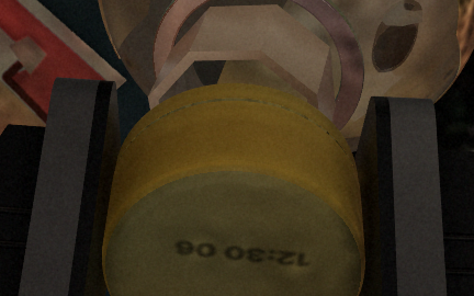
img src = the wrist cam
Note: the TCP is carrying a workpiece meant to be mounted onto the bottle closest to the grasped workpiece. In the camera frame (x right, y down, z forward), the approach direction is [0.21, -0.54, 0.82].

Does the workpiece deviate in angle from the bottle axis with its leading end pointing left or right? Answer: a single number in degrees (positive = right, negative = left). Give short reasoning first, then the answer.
Leading end at [235, 183]
10 mm back along its center line: [233, 234]
If it were straight, that would be at [219, 231]
The difference has a component of 14.2 px right
At about 8.49 px/mm, that's 14.2 / 8.49 = 1.7 mm
Its back end leans asin(1.7 / 10) = 10° that way, so its leading end points left
So: -10
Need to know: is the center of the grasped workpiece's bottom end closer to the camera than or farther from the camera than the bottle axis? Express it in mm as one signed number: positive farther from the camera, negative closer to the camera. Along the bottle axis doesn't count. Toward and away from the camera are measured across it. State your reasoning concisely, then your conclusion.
Leading end at [235, 183], bottle at [235, 126]
Gap along the axis ≈ 15.4 mm
Pushed straight on, it lands at [257, 117]
Its miss has a component of 15.3 px closer to the camera
Scale that way ≈ 6.1 px/mm
Offset = 15.3 / 6.1 = 2.5 mm
So: -2.5
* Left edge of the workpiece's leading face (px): [117, 155]
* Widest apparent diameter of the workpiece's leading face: 243 px
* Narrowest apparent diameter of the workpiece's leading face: 192 px
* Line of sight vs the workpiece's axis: 37°
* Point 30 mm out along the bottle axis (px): [186, 264]
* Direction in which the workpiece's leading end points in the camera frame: [0.05, -0.57, 0.82]
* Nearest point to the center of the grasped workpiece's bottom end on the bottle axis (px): [212, 192]
